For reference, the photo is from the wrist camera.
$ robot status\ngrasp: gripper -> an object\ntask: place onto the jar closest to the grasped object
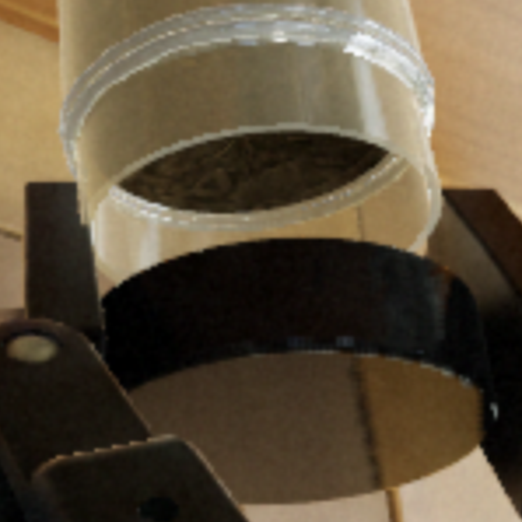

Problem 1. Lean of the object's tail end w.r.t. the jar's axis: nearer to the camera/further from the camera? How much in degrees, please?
0.0°
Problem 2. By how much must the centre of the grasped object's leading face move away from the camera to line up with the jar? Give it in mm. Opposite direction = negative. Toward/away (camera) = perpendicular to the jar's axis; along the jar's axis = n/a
-11.2
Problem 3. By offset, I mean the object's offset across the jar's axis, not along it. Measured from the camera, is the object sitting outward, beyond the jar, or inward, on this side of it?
Outward
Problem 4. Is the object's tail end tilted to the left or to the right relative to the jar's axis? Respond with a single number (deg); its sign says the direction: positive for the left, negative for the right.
1.3
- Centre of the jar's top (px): x=259, y=225
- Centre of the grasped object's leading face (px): x=275, y=333
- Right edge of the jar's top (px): x=444, y=203
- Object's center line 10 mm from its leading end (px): x=285, y=416
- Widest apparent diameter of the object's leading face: 398 px
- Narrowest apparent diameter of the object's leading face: 174 px
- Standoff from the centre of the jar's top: 7.9 mm
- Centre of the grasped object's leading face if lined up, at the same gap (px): x=268, y=288
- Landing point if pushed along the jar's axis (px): x=267, y=271
